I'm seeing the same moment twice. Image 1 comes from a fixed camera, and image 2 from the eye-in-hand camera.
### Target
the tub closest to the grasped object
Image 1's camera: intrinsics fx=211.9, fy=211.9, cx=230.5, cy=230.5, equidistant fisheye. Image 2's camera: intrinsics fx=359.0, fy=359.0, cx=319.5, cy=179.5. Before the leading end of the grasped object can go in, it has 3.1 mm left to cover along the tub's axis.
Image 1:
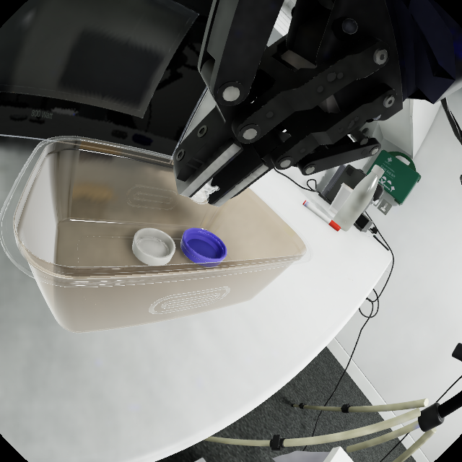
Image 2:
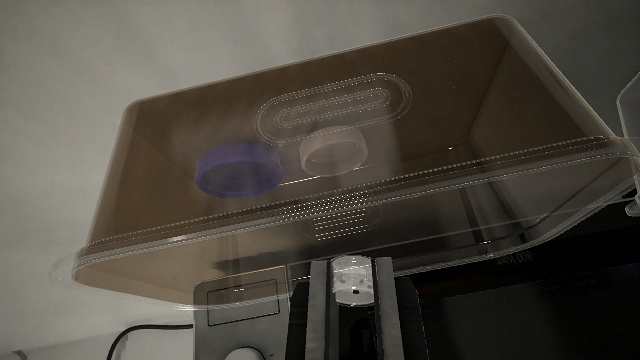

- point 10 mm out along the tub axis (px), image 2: (357, 286)
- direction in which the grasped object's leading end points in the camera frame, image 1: [-0.70, 0.58, 0.41]
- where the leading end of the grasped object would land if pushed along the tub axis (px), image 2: (352, 256)
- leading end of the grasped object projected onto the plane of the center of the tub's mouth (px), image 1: (190, 196)
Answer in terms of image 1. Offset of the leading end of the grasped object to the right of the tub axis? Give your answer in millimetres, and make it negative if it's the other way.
2
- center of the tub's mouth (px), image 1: (188, 192)
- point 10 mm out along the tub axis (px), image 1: (195, 176)
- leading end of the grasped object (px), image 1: (192, 191)
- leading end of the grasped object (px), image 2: (354, 264)
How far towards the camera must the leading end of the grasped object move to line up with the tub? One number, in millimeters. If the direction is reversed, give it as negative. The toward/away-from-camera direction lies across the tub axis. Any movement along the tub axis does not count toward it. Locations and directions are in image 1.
-4
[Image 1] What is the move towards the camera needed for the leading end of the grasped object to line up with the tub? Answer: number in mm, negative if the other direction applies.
-4
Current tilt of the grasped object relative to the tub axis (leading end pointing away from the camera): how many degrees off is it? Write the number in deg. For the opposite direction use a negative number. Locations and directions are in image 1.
4.2
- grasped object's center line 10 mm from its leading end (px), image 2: (353, 292)
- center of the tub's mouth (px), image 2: (352, 259)
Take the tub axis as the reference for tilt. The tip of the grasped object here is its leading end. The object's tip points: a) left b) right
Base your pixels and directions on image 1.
a
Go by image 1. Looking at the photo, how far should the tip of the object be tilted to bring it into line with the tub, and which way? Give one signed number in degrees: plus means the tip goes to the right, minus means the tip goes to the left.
16.7°
